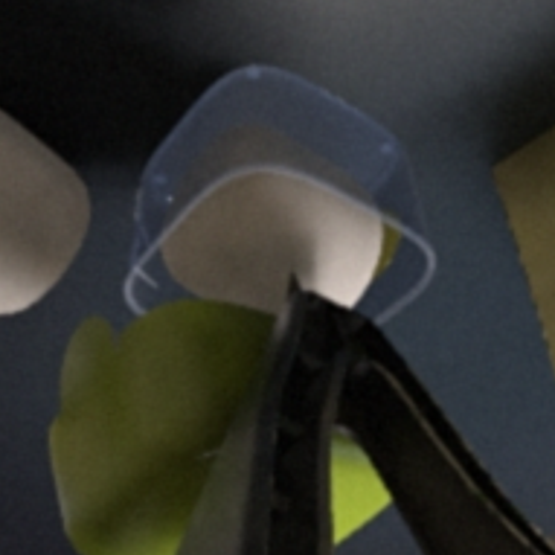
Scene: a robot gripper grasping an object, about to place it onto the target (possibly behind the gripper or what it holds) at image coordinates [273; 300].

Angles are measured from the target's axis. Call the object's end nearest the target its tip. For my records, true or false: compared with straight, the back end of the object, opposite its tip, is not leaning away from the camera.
True

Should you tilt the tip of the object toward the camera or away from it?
toward

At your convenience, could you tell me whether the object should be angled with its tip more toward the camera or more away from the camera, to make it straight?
Toward

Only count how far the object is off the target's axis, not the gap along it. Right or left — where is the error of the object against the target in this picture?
Left

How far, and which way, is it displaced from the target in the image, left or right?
11 mm left

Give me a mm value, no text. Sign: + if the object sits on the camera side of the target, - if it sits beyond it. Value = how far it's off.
3

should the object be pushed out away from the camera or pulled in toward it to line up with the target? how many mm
pushed out away from the camera, 3 mm

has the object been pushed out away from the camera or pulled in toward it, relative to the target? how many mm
pulled in toward the camera, 3 mm

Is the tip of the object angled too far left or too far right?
Too far left
